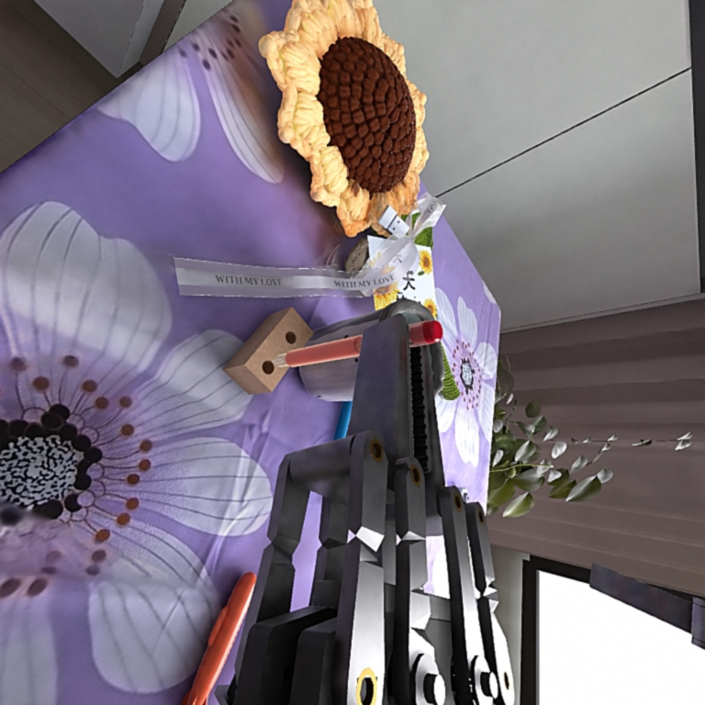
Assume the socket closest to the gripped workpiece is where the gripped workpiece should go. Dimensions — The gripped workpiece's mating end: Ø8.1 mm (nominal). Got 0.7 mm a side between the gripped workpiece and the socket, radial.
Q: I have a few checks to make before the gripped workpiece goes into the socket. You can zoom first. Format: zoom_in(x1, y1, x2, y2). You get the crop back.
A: zoom_in(240, 310, 340, 410)
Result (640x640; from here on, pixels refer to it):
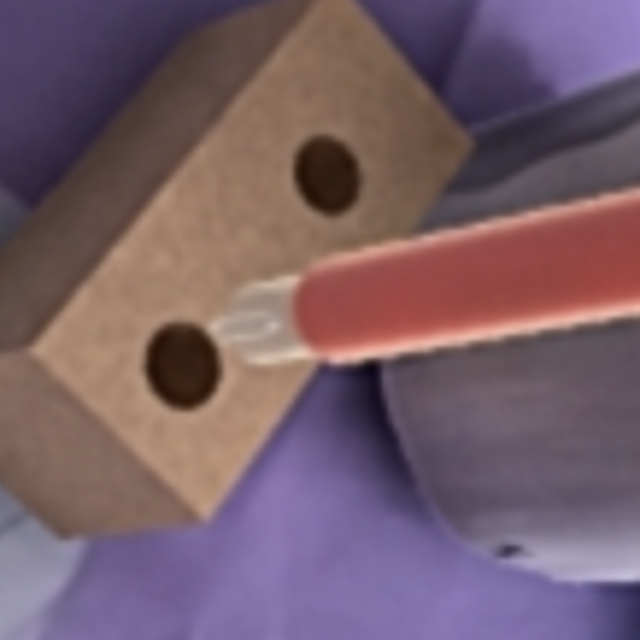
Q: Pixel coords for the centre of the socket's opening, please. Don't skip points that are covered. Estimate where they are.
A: (183, 365)
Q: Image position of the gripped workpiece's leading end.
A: (215, 332)
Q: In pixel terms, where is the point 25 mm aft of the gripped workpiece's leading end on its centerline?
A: (363, 303)
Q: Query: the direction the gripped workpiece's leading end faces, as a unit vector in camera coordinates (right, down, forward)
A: [-0.73, 0.13, 0.67]
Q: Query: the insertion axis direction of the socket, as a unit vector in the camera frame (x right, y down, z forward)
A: [-0.73, 0.14, 0.67]
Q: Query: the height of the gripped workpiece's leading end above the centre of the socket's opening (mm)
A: 4.5
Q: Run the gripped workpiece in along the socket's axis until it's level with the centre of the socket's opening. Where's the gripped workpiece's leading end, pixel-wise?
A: (191, 337)
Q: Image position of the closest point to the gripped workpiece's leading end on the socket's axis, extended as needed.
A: (207, 360)
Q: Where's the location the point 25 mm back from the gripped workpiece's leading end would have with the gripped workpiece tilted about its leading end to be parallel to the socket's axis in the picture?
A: (362, 300)
